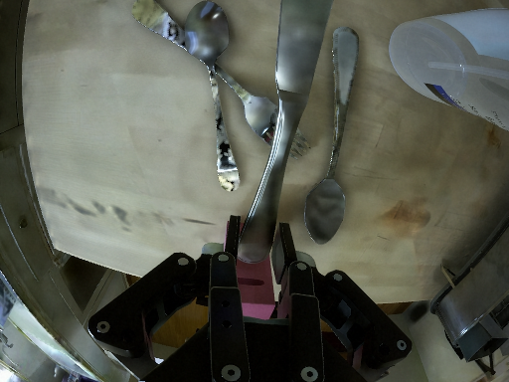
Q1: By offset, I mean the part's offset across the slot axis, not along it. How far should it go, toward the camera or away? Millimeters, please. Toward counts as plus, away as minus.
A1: +6.9 mm
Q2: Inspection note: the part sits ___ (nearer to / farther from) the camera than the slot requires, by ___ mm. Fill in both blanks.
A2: Farther from, 6.9 mm
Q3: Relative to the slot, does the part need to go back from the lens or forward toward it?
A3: Forward toward the lens, 6.9 mm.
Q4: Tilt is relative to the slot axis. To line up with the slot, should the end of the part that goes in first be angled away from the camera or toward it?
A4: toward
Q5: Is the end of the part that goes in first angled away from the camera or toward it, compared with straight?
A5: away
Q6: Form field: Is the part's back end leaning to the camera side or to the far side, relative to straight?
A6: The back end leans 11° to the camera side.
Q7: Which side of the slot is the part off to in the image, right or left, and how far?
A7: Left, 2.3 mm
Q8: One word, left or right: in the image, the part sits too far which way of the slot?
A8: left
